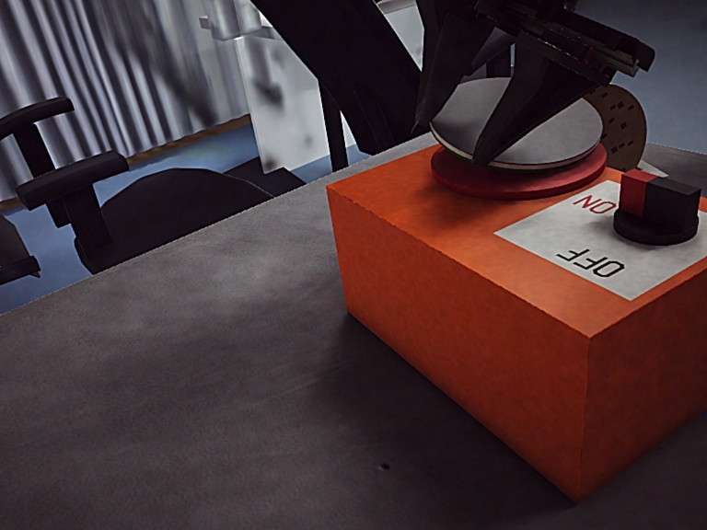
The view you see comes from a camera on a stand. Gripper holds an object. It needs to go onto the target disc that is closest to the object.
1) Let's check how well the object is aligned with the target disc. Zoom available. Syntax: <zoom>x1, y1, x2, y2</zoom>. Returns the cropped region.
<zoom>370, 0, 700, 330</zoom>
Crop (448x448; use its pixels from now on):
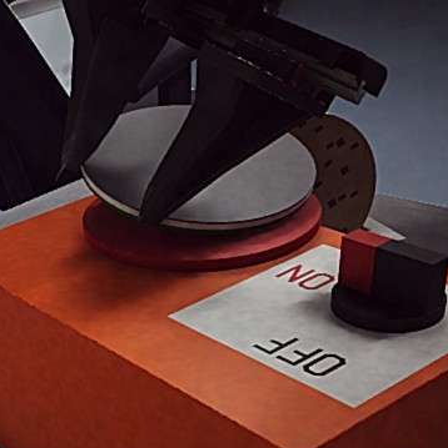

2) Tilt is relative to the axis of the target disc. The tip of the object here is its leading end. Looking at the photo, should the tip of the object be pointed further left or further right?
It should be pointed further right.

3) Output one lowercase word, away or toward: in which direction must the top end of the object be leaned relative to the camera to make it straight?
away

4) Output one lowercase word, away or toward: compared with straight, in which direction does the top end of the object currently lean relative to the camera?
toward

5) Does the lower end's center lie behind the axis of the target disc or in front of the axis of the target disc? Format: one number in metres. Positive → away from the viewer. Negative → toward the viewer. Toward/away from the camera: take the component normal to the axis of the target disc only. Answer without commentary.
0.016
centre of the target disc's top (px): [198, 210]
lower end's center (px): [194, 168]
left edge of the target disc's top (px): [82, 215]
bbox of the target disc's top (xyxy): [82, 169, 321, 259]
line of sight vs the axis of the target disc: 67.6°
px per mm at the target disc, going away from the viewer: 0.8
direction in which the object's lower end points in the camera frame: [0.02, 0.73, 0.68]
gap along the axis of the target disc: 0.016 m
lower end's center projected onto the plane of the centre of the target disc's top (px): [194, 198]
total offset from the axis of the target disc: 0.016 m
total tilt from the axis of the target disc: 13.3°
